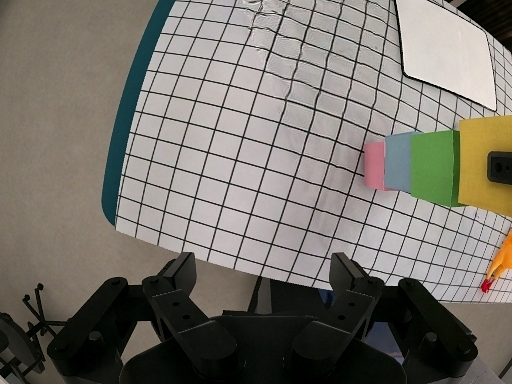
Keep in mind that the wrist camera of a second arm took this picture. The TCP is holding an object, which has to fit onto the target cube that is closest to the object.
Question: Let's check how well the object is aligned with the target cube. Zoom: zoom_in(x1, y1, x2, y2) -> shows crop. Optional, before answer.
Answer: zoom_in(362, 110, 512, 260)
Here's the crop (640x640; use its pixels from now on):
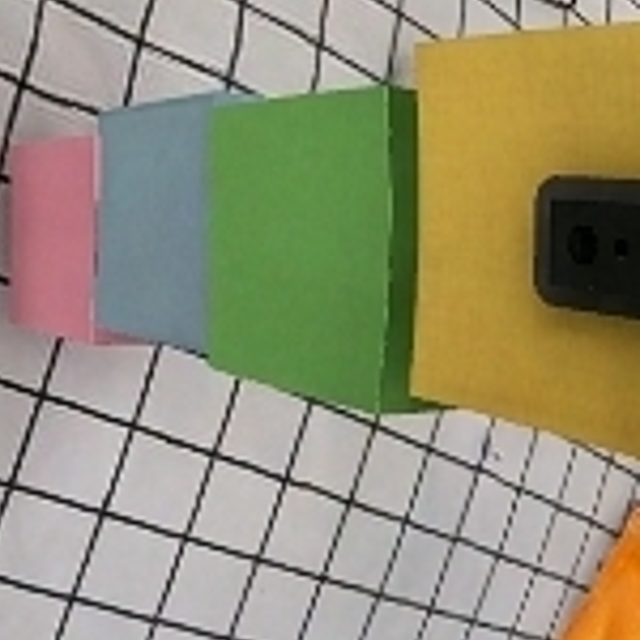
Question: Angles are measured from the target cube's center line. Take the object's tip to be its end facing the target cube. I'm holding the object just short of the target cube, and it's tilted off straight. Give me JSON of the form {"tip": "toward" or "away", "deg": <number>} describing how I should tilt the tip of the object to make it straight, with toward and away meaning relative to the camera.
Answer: {"tip": "away", "deg": 5}
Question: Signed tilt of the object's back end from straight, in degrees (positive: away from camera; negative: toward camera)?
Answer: +5°
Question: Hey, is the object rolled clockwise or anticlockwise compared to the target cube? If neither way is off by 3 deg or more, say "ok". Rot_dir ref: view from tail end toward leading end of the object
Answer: ok
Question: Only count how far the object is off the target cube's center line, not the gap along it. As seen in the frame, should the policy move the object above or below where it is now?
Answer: Below
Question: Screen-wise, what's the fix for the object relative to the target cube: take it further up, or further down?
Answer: Take it further down on the screen.
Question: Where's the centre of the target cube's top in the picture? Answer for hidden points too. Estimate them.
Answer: (486, 255)
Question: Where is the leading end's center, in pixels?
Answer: (504, 224)
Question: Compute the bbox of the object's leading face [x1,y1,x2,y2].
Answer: [406, 42, 572, 396]
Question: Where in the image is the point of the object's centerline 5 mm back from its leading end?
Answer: (521, 225)
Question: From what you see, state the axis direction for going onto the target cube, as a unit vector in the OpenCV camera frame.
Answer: [0.03, -0.13, 0.99]
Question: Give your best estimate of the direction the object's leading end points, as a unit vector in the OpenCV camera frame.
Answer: [-0.06, -0.15, 0.99]
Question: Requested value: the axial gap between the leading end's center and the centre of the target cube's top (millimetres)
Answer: 8 mm
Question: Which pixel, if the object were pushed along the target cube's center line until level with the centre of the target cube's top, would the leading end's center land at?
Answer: (480, 222)
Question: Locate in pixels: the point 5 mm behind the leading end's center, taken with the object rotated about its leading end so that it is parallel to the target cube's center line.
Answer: (520, 225)
